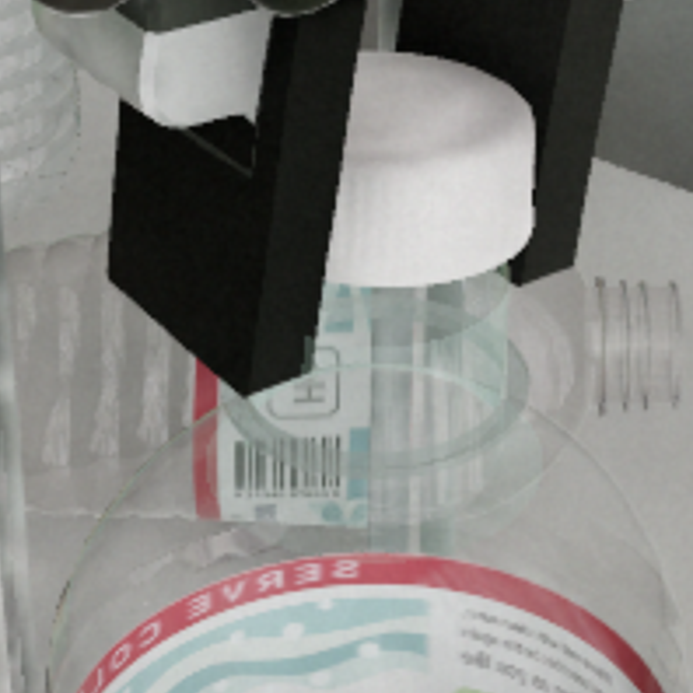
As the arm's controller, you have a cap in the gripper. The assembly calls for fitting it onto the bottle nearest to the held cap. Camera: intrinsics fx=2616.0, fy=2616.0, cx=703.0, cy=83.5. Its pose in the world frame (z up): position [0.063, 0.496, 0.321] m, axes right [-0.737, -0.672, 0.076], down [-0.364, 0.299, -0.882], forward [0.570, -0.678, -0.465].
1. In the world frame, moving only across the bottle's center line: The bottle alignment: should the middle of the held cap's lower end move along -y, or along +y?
+y

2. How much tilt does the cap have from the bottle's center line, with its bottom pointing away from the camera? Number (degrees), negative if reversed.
-5

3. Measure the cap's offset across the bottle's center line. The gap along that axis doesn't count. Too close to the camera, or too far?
Too far.

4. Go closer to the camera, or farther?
Closer.

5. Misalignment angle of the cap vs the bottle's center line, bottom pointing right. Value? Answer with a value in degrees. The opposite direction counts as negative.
-1

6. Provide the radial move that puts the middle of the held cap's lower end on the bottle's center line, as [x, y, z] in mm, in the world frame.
[-3.0, 2.8, 0.0]

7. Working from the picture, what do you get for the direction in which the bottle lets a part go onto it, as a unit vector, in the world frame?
[0.00, 0.00, -1.00]

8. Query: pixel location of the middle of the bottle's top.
(376, 375)

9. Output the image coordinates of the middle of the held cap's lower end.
(381, 217)

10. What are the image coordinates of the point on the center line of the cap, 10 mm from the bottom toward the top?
(385, 116)

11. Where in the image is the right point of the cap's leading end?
(532, 221)

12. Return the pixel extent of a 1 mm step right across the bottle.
10.9

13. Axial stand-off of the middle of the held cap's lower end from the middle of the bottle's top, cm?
1.45 cm

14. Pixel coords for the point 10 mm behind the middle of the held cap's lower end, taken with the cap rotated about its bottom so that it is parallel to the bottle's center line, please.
(383, 121)

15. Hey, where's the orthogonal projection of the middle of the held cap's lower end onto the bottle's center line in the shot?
(379, 240)

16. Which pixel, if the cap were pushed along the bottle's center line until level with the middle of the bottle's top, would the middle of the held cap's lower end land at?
(378, 350)

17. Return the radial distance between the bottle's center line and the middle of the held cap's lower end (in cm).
0.41 cm
